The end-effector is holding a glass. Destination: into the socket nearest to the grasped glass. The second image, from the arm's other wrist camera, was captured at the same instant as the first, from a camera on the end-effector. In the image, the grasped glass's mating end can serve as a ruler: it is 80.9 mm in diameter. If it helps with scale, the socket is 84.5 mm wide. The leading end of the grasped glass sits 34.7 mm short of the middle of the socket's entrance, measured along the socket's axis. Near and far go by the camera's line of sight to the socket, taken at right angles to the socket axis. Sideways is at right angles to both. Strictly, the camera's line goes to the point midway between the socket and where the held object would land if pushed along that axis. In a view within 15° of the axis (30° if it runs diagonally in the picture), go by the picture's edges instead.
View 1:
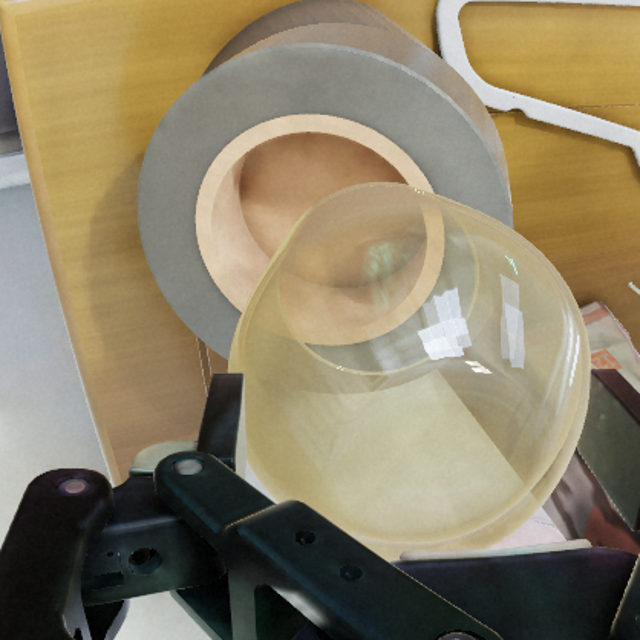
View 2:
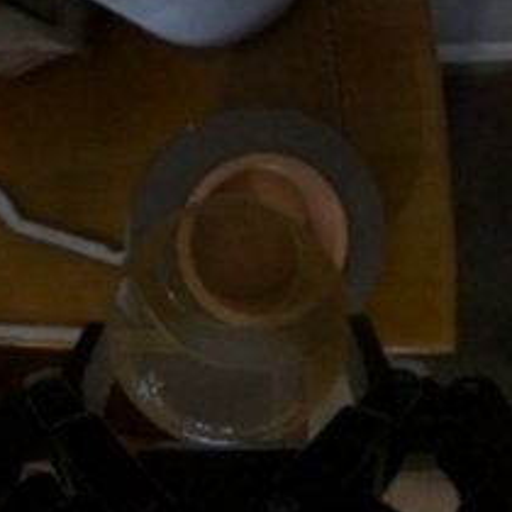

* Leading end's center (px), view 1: (378, 282)
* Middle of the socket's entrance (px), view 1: (316, 237)
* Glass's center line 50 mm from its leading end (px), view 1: (400, 347)
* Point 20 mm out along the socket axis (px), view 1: (304, 261)
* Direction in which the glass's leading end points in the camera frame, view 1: [-0.03, -0.40, 0.92]
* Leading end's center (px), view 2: (229, 263)
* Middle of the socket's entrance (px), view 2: (265, 242)
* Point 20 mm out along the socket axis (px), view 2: (276, 248)
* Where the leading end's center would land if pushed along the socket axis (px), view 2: (215, 252)
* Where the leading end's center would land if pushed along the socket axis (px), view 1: (390, 238)
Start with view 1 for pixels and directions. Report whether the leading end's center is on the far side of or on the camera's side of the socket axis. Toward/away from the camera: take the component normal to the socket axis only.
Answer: Camera's side
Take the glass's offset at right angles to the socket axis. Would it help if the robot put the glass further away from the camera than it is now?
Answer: Yes
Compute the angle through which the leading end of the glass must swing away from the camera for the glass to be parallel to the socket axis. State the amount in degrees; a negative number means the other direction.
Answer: -12
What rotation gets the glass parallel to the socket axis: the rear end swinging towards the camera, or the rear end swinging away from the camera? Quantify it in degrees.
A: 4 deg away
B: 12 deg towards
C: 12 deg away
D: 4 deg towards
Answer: C
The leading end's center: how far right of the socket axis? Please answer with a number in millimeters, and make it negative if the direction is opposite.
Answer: 26.3
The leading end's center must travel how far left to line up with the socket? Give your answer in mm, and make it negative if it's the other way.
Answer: 26.3
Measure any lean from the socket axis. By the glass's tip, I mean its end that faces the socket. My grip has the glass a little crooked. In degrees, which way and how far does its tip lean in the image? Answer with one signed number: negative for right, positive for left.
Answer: 11°
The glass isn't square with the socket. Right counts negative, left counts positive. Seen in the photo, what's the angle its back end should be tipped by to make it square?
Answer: 11°
